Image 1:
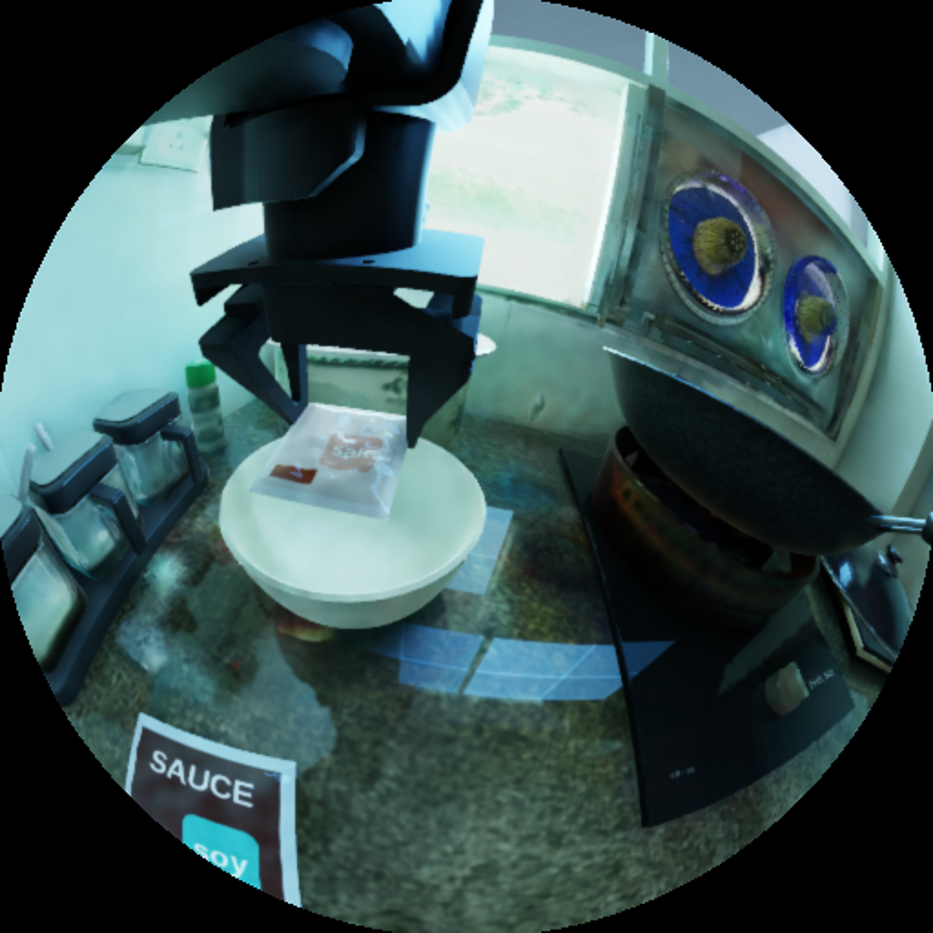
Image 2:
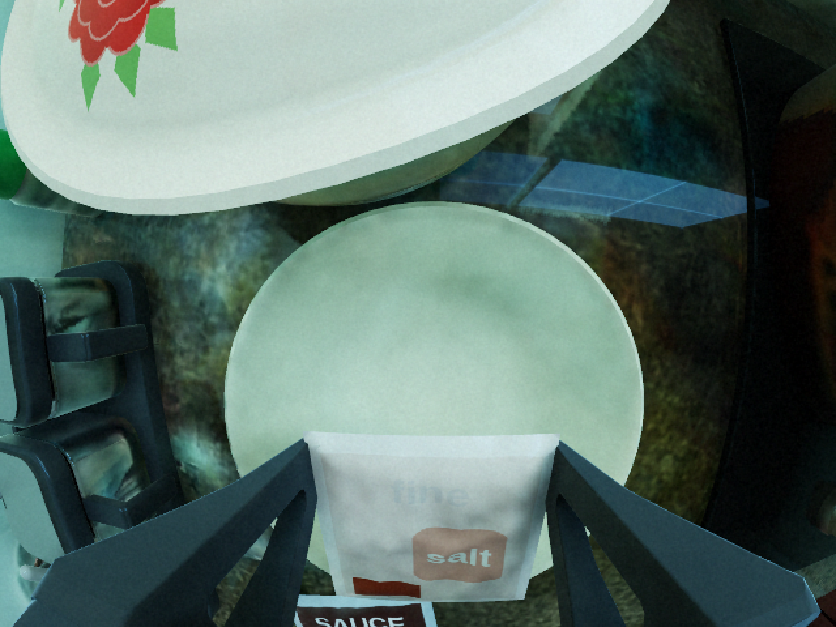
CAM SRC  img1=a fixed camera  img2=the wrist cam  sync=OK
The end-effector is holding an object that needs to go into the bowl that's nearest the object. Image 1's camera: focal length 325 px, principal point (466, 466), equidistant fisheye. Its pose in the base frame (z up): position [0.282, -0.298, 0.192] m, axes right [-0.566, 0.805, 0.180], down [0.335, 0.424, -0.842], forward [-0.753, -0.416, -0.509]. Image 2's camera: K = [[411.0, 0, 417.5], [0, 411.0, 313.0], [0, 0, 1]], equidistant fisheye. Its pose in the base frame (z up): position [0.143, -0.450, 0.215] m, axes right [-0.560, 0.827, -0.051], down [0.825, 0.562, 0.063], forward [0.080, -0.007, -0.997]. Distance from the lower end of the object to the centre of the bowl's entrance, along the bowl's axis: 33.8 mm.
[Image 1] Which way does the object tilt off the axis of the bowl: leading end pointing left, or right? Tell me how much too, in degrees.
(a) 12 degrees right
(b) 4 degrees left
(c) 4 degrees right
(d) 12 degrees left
c
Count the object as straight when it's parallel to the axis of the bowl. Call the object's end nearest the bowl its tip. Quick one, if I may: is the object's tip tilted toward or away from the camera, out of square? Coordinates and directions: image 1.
Away
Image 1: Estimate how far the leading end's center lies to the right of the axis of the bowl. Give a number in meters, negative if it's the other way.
-0.0064
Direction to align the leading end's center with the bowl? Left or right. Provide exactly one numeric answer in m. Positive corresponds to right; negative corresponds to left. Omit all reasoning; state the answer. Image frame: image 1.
0.0064
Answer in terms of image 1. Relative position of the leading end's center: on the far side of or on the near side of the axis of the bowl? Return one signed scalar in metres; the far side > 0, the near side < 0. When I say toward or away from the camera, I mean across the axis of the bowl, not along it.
-0.0185
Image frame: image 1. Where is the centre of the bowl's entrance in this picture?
(351, 484)
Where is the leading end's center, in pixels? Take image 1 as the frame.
(338, 449)
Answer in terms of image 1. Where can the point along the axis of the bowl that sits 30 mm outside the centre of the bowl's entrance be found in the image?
(351, 438)
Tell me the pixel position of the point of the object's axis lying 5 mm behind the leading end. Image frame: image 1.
(337, 441)
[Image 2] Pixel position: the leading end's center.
(430, 535)
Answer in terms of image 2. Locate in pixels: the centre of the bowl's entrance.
(432, 434)
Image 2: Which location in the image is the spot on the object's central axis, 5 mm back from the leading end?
(429, 547)
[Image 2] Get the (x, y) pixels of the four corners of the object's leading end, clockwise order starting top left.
(302, 430), (560, 433), (524, 599), (336, 595)
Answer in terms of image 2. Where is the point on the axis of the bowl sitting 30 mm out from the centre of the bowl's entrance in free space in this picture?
(430, 471)
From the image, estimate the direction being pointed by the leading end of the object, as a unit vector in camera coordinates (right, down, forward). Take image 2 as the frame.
[0.05, -0.27, 0.96]
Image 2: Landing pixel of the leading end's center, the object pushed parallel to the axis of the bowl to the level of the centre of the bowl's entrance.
(432, 484)
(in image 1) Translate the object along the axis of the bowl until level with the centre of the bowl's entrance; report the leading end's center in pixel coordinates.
(341, 504)
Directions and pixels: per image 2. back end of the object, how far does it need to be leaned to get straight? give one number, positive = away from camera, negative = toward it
-12°
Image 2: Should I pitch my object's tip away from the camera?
Yes.
